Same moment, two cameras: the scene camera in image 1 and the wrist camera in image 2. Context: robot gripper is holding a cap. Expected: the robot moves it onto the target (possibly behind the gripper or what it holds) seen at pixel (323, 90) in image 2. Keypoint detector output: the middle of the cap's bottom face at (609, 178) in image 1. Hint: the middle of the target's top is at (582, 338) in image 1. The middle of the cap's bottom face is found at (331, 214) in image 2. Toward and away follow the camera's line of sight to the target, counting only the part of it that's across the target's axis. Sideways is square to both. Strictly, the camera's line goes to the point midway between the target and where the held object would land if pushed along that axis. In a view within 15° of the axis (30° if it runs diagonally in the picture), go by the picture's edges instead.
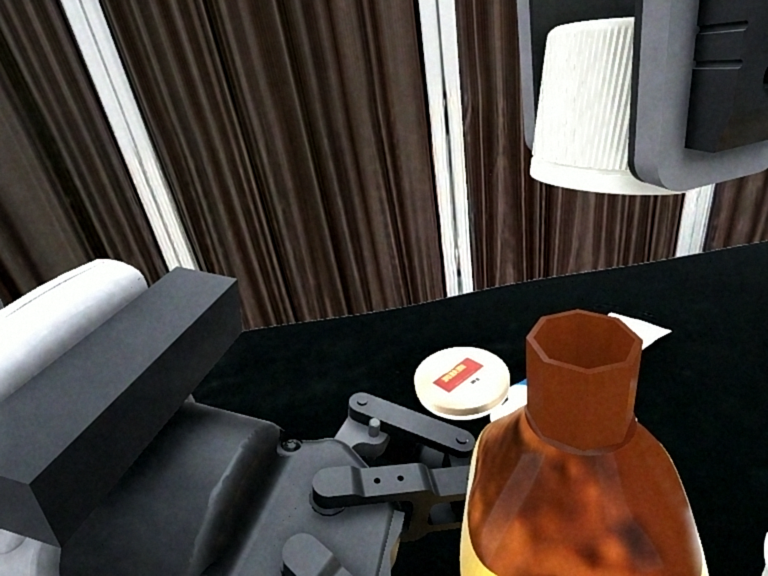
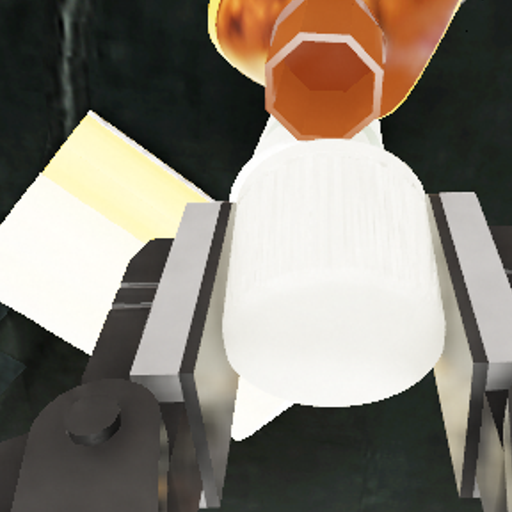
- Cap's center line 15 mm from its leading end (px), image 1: (626, 92)
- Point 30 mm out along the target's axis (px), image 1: (590, 207)
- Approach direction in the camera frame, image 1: [0.15, 0.87, 0.48]
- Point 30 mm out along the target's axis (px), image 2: (312, 171)
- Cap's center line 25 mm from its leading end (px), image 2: (334, 347)
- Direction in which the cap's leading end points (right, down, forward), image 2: [-0.02, -0.70, 0.71]
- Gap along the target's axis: 34 mm
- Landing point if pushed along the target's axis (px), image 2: (339, 117)
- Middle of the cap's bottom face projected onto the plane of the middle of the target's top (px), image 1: (598, 325)

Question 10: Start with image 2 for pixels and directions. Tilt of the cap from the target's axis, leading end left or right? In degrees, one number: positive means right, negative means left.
-4

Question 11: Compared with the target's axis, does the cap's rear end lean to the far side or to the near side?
Far side

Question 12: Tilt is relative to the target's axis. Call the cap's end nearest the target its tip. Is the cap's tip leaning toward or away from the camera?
It's leaning toward the camera.

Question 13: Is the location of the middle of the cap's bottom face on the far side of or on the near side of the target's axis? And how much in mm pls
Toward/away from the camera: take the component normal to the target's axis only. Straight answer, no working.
Far side, 5 mm

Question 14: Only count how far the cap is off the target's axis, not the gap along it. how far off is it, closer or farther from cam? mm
farther, 5 mm

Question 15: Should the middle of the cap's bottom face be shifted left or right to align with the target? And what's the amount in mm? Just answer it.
Left, 4 mm

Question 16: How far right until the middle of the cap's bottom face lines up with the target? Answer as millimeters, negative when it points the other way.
-4

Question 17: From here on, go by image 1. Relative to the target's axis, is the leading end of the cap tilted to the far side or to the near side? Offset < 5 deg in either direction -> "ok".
Near side

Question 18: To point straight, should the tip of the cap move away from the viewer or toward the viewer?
away
